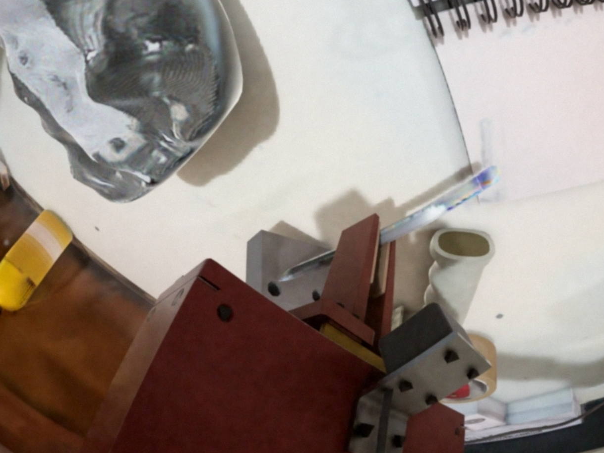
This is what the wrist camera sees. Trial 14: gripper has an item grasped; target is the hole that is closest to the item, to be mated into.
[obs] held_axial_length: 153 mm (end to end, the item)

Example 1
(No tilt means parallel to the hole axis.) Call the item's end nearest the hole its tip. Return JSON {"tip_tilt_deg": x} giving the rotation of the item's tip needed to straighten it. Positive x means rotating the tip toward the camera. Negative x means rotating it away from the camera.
{"tip_tilt_deg": -3}

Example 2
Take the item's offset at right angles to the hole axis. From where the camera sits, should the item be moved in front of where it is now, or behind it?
in front

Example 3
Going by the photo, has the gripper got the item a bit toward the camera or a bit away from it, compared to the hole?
A bit away from the camera, 3 mm.

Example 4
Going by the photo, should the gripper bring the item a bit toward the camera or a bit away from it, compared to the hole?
A bit toward the camera, 3 mm.

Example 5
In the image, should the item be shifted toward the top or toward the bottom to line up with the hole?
Toward the bottom

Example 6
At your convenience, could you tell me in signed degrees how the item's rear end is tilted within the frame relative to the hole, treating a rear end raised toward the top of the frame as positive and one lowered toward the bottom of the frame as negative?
-4°

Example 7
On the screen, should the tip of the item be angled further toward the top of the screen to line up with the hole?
No

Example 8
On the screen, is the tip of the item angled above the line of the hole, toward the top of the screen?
Yes
